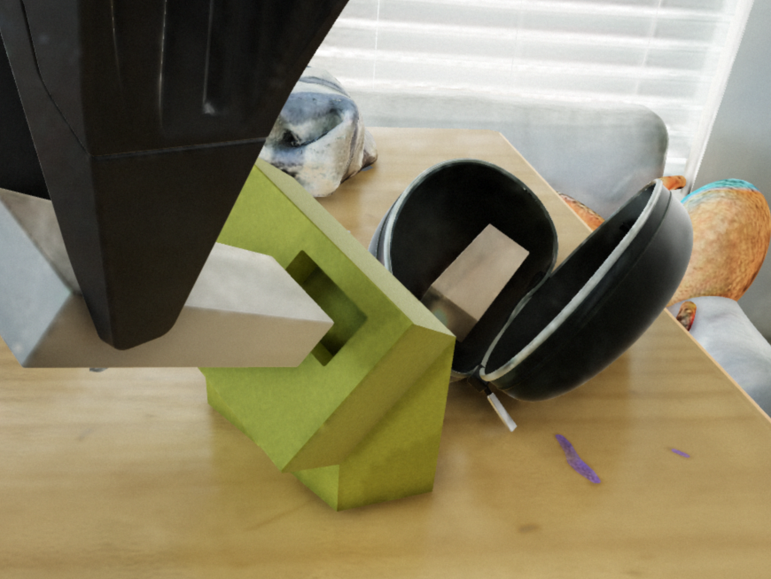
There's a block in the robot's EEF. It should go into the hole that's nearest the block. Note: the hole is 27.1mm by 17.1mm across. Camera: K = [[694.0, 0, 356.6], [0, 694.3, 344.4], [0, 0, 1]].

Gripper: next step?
Swing the block's rear end 3 deg up in the image, pivoting on its leading end. Shift the block 2.6 mm up in the image. Then push it straight in.
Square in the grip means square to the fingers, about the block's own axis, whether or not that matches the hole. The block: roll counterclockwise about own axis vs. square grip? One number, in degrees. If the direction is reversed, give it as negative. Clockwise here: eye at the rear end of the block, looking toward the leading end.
-20
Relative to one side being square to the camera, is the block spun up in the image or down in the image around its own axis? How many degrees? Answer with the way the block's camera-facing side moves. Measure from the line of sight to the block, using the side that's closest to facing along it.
down, 36 deg
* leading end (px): [284, 311]
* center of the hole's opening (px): [312, 307]
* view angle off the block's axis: 33 deg
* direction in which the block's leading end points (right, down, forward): [0.45, 0.02, 0.89]
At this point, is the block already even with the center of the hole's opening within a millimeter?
no
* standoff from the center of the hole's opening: 12.2 mm
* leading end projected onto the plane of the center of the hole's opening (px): [309, 317]
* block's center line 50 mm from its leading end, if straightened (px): [134, 274]
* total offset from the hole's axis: 2.6 mm
